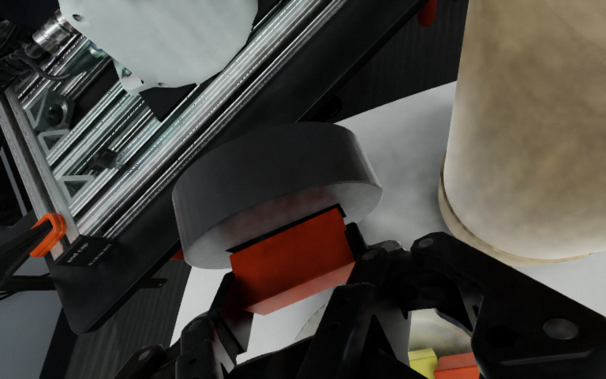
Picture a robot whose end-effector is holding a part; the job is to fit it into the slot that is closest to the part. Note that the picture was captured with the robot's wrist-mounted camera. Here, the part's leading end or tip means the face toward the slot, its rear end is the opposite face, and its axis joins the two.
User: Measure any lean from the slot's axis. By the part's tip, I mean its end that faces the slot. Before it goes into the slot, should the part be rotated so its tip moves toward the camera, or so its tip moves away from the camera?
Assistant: It should be rotated so its tip moves toward the camera.

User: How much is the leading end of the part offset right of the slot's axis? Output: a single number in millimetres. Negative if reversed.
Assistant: -0.4
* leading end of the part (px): (290, 239)
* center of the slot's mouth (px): (289, 232)
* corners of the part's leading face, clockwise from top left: (228, 255), (336, 206), (347, 225), (251, 267)
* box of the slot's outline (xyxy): [224, 202, 346, 257]
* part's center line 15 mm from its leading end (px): (299, 266)
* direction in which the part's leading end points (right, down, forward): [-0.31, -0.80, 0.52]
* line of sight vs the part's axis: 66°
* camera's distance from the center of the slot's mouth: 17.8 cm
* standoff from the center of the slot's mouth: 4.4 mm
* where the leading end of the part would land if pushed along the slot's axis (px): (288, 231)
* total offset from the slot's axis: 2.3 mm
